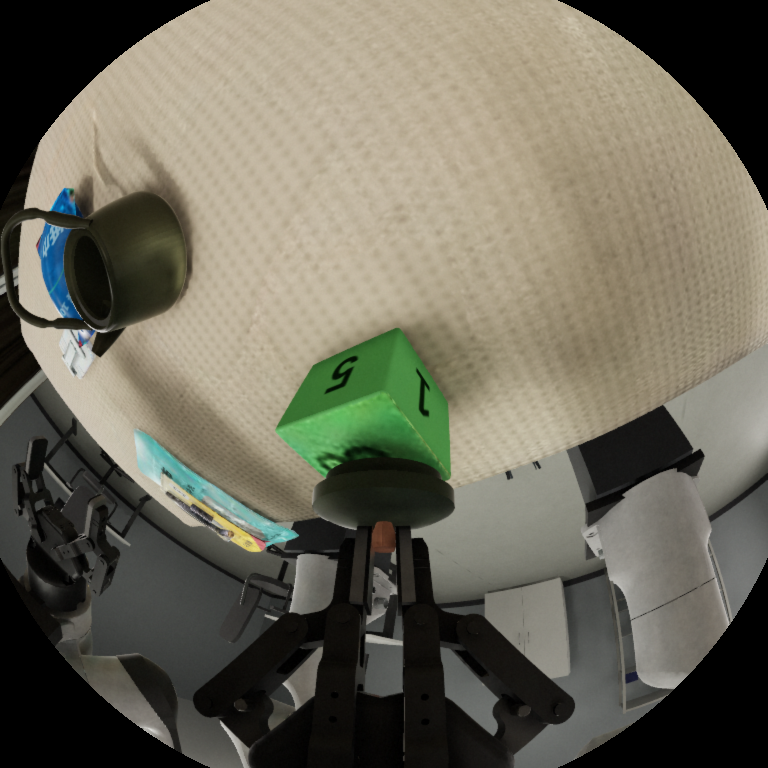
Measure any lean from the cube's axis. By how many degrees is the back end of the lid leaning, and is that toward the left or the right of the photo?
9°, toward the right.
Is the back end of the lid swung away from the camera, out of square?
Yes
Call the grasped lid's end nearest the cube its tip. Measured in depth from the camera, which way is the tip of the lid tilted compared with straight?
Toward the camera
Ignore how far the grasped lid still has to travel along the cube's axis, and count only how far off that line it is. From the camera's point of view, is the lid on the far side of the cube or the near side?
The far side
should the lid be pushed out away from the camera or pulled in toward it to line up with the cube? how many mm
pulled in toward the camera, 1 mm
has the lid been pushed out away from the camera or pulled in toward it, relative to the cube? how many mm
pushed out away from the camera, 1 mm
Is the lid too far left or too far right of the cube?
right
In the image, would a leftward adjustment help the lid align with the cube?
Yes
